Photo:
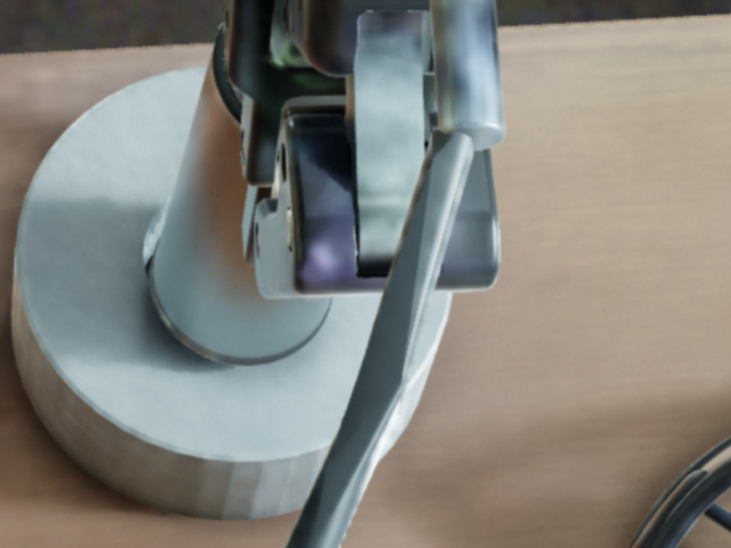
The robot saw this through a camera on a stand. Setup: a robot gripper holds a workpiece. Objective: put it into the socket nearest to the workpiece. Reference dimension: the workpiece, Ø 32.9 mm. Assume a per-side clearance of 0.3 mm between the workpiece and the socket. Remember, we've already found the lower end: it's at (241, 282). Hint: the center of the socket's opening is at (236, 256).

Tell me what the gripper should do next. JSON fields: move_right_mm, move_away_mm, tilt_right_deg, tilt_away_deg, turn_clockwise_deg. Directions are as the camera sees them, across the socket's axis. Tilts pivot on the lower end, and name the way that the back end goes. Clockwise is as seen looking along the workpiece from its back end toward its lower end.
{"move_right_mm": -1.7, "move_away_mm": 6.9, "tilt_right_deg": -3, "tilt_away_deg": -1, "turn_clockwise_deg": 0}

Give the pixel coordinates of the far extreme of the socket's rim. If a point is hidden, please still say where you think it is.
(253, 175)

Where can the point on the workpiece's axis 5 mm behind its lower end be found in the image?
(245, 270)

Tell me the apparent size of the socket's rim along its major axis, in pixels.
187

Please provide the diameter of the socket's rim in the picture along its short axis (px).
166

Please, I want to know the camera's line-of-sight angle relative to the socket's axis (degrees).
26

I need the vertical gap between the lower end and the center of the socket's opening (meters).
0.004

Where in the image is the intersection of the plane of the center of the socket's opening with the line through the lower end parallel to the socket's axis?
(239, 292)

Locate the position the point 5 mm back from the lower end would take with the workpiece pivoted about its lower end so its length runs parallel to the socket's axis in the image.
(243, 270)
